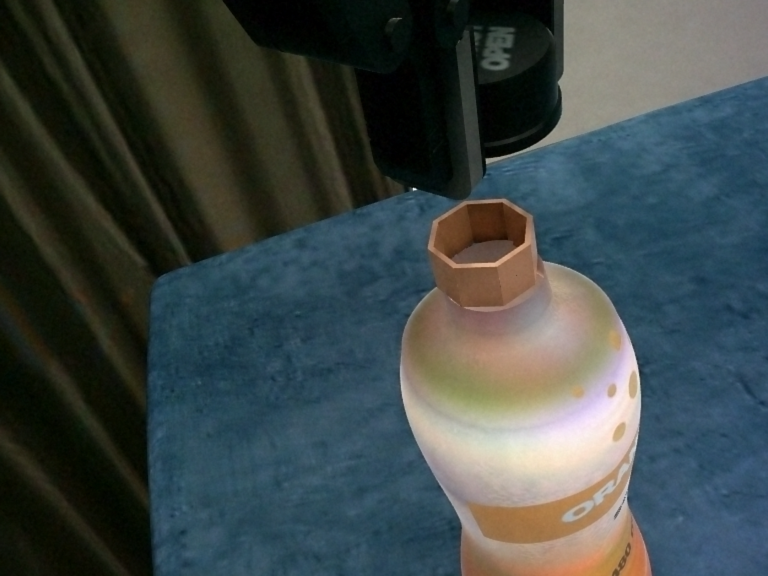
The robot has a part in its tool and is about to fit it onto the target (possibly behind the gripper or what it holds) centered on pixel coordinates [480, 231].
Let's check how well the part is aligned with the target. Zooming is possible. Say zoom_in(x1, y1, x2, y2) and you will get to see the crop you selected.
zoom_in(300, 0, 710, 410)
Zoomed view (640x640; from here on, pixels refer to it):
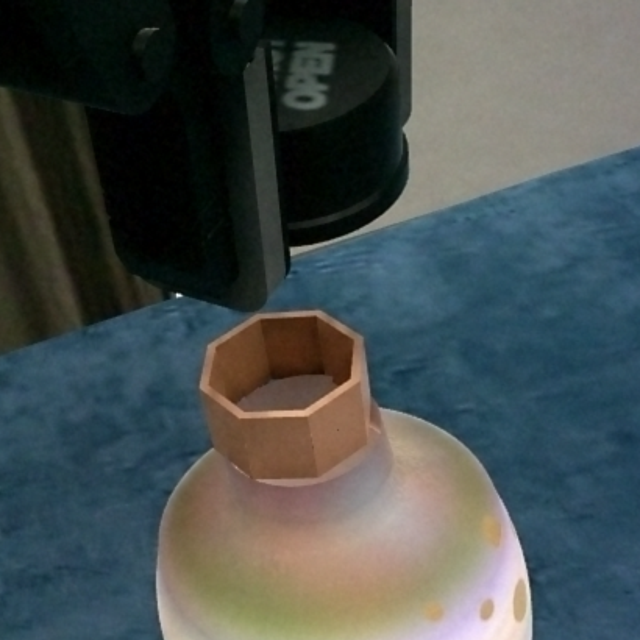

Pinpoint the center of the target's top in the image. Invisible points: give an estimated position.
[281, 362]

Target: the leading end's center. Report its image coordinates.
[290, 175]

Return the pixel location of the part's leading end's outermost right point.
[408, 157]

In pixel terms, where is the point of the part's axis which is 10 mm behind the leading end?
[284, 114]

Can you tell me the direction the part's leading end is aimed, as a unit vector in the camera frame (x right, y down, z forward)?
[0.16, 0.69, 0.71]

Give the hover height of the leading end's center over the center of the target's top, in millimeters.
35.1

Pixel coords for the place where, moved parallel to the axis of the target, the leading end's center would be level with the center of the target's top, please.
[320, 362]

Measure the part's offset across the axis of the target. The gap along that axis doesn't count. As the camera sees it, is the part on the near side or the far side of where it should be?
the near side

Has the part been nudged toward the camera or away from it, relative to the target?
Toward it

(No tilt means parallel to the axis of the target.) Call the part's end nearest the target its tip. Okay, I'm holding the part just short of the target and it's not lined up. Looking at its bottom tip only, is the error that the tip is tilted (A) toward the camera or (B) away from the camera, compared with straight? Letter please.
B

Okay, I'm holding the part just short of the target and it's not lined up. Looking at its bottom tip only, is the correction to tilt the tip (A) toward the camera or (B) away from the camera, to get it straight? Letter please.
A

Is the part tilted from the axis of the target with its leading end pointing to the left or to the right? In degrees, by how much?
3° left

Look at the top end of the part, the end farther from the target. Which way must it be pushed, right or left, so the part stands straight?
Left
